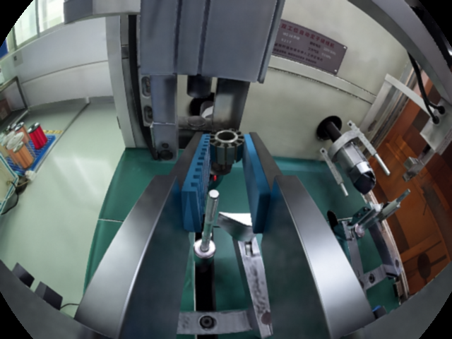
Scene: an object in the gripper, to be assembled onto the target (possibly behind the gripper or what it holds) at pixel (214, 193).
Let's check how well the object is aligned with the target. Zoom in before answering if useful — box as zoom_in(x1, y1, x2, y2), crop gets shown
zoom_in(170, 130, 280, 240)
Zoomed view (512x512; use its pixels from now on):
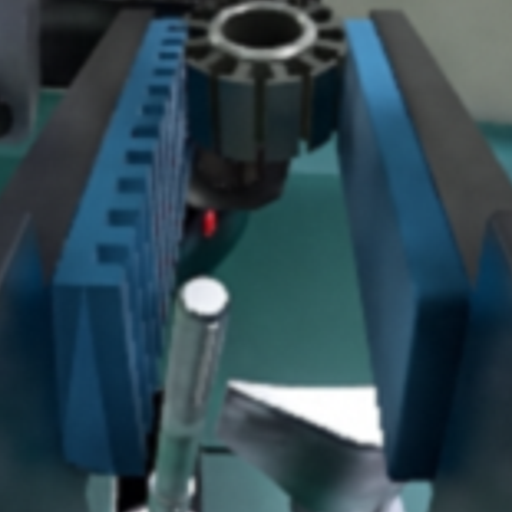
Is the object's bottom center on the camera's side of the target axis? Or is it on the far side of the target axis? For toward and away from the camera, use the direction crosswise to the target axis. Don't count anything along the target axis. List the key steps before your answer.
Bottom at (261, 115), target at (205, 295)
Gap along the axis ≈ 31.7 mm
Pushed straight on, it lands at (225, 284)
Its miss has a component of 15.0 px away from the camera
Scale that way ≈ 6.0 px/mm
Offset = 15.0 / 6.0 = 2.5 mm
Answer: far side
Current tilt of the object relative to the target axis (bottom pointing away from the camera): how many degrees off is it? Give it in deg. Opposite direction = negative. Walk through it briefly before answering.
If it were straight, the object would be seen about 48° from end-on
It's seen about 52° from end-on
Its top leans 52 - 48 = 4° away from the camera, so its bottom points towards the camera
Answer: -4
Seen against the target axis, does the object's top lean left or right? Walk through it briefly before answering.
Bottom at (261, 115)
10 mm back along its center line: (262, 37)
If it were straight, that would be at (276, 43)
The difference has a component of 15.7 px left
At about 10.03 px/mm, that's 15.7 / 10.03 = 1.6 mm
Its top leans asin(1.6 / 10) = 9° that way, so its bottom points right
Answer: left
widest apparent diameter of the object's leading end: 162 px
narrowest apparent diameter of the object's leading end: 99 px
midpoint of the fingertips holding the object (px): (261, 84)
